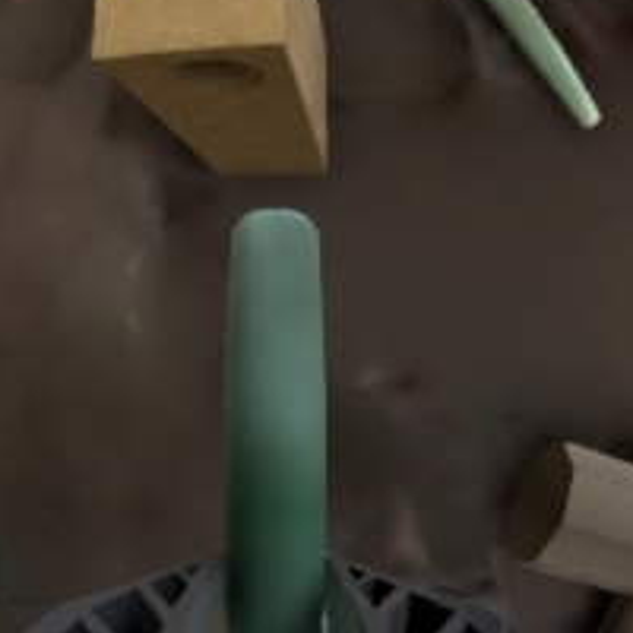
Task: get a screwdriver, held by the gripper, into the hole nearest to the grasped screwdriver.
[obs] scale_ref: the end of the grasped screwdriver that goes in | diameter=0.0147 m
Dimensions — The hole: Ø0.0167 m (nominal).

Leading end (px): (274, 212)
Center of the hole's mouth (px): (213, 77)
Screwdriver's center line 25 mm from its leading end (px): (274, 364)
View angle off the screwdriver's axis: 73°
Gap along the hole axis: 22 mm
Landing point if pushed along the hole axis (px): (274, 86)
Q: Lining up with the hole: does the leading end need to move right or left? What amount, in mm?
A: 10 mm left
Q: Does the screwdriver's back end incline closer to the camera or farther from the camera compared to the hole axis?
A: Closer
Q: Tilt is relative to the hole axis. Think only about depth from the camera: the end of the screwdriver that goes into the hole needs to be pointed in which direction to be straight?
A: Toward the camera
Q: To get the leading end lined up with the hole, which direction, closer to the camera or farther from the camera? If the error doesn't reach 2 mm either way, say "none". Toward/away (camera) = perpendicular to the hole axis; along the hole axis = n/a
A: Closer
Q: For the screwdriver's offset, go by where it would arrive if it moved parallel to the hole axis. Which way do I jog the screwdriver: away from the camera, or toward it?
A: toward
